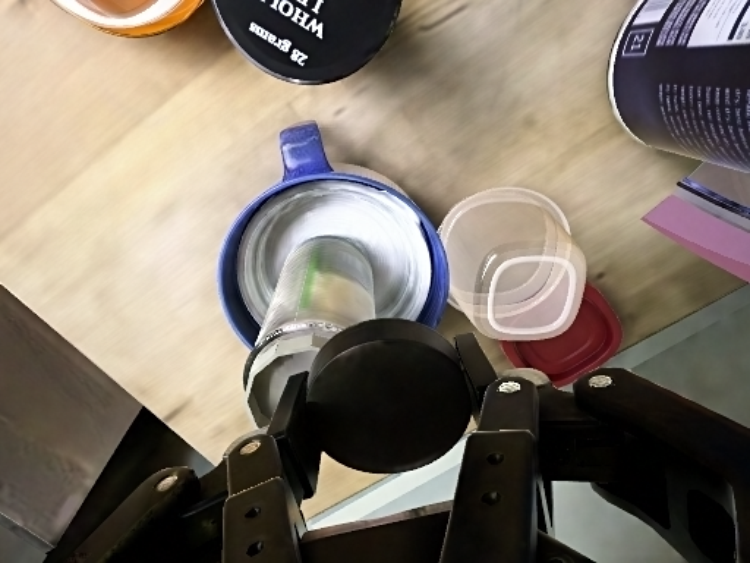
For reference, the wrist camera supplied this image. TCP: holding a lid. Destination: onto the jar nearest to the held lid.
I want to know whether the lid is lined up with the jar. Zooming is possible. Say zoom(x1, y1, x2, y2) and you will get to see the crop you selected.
zoom(270, 123, 710, 563)
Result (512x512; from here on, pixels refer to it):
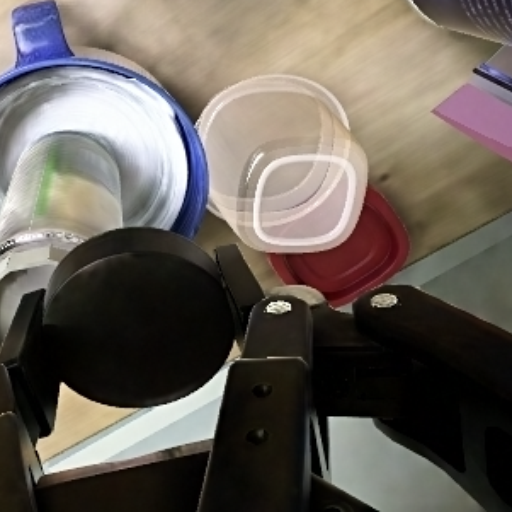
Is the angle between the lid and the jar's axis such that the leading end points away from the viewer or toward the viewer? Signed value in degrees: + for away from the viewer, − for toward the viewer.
1
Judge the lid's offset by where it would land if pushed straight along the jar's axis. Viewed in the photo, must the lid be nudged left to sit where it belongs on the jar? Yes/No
Yes
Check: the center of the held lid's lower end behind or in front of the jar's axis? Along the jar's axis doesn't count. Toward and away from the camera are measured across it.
in front
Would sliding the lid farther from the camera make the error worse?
No
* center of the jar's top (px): [47, 326]
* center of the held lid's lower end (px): [136, 306]
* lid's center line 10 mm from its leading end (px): [138, 330]
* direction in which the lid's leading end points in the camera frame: [-0.04, -0.41, 0.91]
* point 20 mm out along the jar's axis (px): [41, 378]
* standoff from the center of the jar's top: 3 mm
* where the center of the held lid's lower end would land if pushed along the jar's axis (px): [135, 300]
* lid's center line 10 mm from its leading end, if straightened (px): [138, 331]
